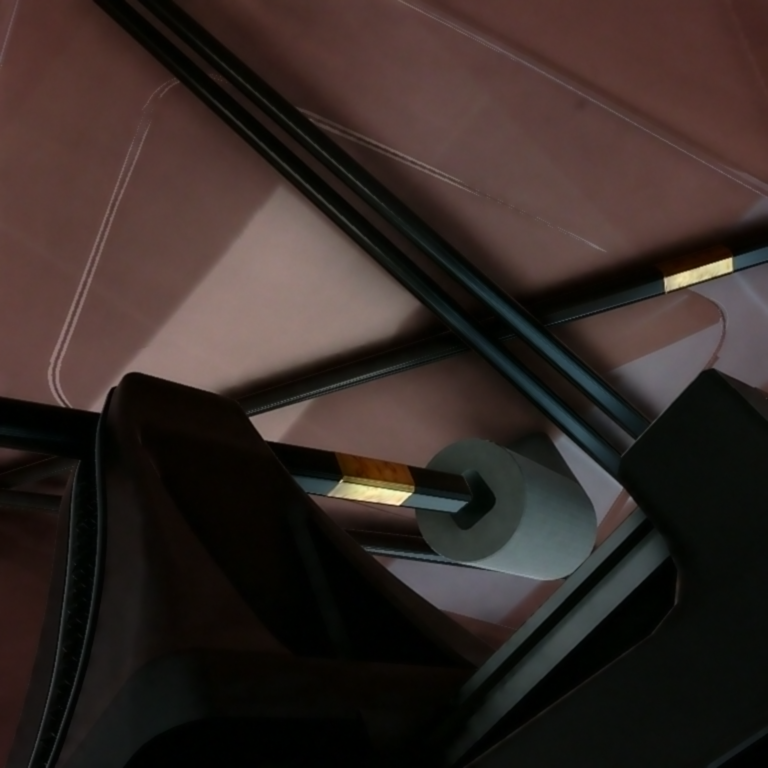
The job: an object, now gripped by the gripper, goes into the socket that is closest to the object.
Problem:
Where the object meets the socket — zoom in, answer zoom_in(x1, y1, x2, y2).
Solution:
zoom_in(360, 400, 550, 590)
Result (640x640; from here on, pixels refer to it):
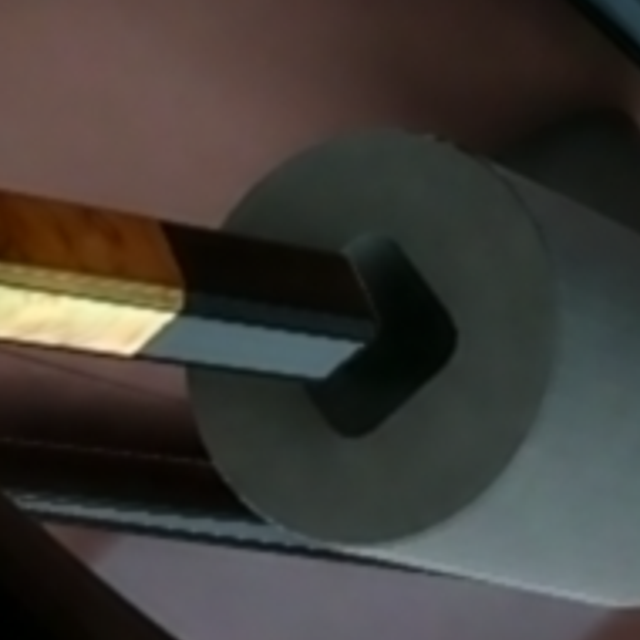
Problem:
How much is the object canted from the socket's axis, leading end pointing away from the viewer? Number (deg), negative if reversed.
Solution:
-11.8
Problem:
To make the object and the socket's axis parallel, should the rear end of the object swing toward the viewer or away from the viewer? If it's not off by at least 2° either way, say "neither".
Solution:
Toward
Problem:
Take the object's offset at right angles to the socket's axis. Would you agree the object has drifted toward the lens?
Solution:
Yes
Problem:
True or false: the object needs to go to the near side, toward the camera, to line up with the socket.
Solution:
False
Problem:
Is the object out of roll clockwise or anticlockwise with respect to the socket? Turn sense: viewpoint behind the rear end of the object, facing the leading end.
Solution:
Clockwise
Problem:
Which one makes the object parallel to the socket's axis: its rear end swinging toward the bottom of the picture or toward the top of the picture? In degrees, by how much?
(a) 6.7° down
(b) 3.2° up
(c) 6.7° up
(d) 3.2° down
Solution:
c
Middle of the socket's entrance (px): (363, 334)
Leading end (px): (333, 318)
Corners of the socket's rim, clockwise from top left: (259, 325), (377, 216), (471, 342), (348, 454)
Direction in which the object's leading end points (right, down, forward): [0.72, 0.19, 0.67]
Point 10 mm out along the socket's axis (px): (292, 309)
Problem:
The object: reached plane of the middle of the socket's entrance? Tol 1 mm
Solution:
No
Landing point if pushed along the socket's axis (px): (402, 342)
